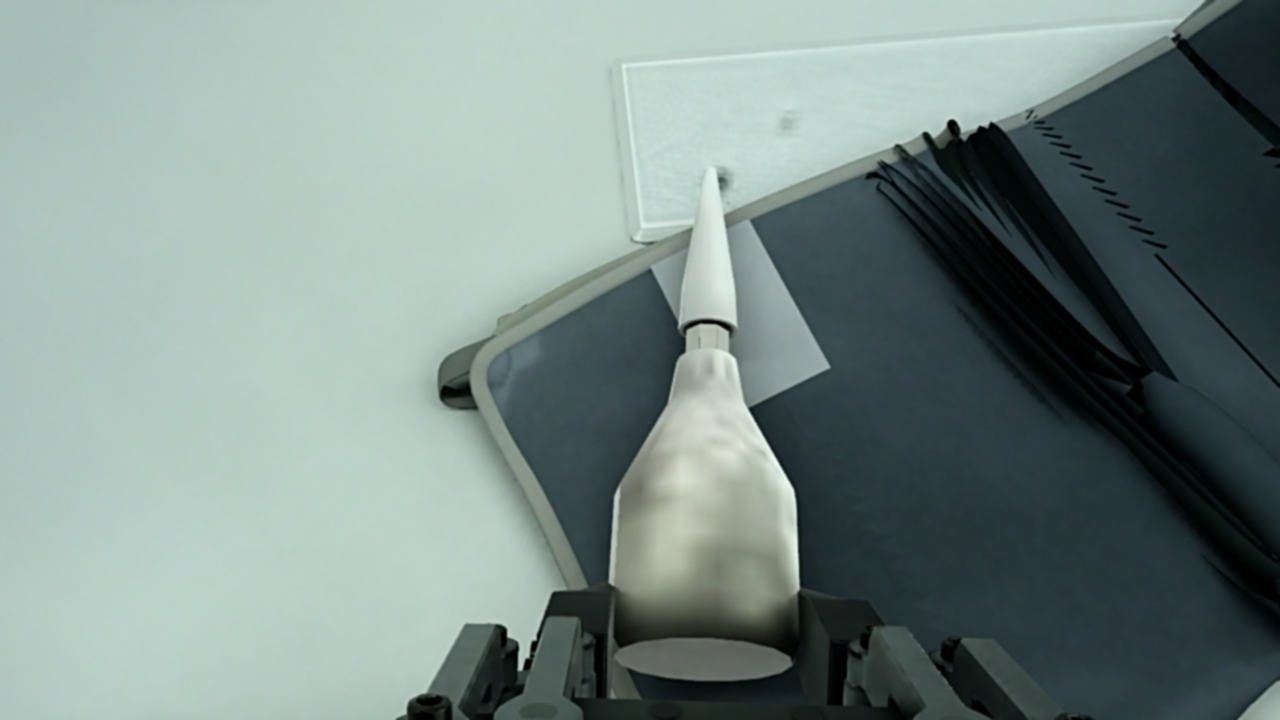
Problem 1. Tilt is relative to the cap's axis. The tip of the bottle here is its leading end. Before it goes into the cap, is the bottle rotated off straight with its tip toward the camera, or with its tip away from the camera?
It's rotated with its tip away from the camera.
